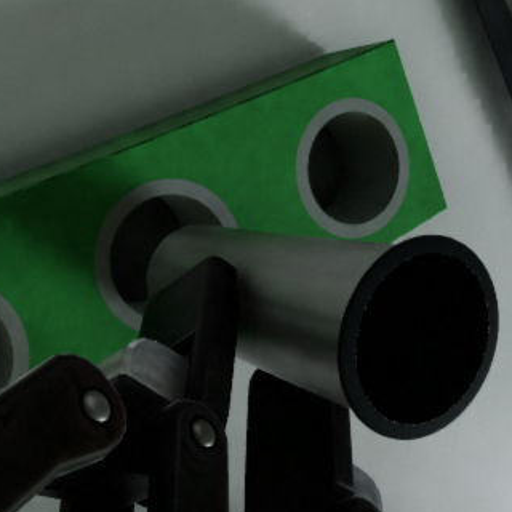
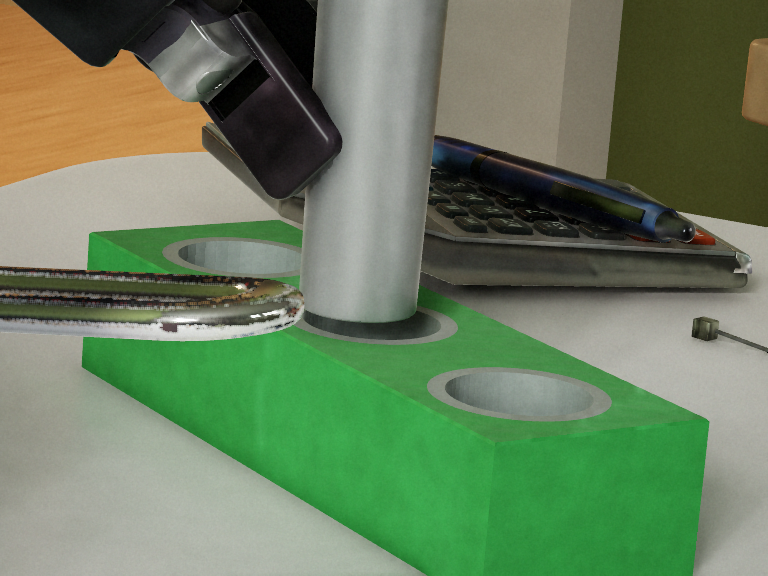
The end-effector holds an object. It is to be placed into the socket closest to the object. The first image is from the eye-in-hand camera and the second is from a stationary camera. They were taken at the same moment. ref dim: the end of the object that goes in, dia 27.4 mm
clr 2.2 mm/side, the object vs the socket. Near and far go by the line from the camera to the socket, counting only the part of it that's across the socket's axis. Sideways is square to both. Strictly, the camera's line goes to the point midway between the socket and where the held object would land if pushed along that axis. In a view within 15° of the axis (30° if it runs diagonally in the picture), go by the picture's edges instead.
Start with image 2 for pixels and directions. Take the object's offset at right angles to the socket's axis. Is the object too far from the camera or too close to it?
Too close to the camera, by 5.7 mm.
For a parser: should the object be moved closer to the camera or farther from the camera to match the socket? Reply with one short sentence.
It should be moved farther from the camera.
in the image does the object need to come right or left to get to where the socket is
right
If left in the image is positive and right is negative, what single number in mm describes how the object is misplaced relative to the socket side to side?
+3.5 mm
